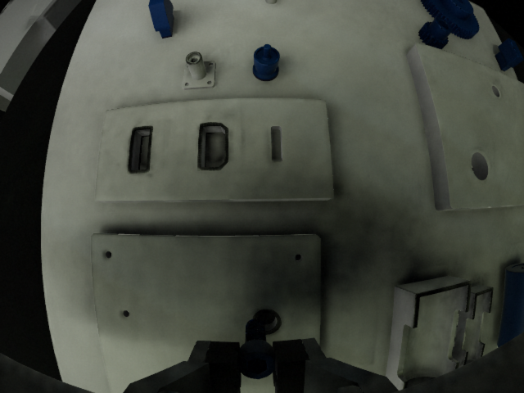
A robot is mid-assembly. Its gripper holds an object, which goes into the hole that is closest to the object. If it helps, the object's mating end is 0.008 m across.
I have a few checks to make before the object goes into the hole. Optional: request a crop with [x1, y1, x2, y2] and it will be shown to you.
[210, 290, 310, 390]
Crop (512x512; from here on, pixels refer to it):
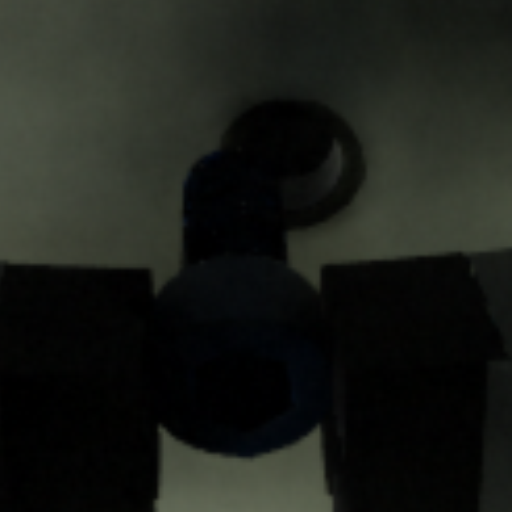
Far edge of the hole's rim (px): [293, 213]
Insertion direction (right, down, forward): [-0.03, 0.12, 0.99]
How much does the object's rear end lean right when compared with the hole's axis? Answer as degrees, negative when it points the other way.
0
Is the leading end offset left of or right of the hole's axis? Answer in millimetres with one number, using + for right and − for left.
-5.1
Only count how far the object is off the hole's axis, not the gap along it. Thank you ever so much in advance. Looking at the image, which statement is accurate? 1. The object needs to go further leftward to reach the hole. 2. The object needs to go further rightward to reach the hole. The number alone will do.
2
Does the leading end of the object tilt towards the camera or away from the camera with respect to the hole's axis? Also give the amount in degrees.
Towards, 9°
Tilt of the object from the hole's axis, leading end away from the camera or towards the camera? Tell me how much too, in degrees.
Towards, 9°
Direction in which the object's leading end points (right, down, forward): [-0.04, -0.02, 1.00]
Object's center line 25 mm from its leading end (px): [239, 365]
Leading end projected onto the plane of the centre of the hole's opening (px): [231, 162]
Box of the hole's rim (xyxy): [237, 116, 342, 213]
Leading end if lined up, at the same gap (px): [293, 189]
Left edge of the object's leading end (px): [183, 188]
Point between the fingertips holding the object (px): [237, 340]
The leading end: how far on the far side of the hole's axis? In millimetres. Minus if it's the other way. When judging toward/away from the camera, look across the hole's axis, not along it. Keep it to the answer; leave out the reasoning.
-0.6
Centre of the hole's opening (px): [290, 165]
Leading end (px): [231, 186]
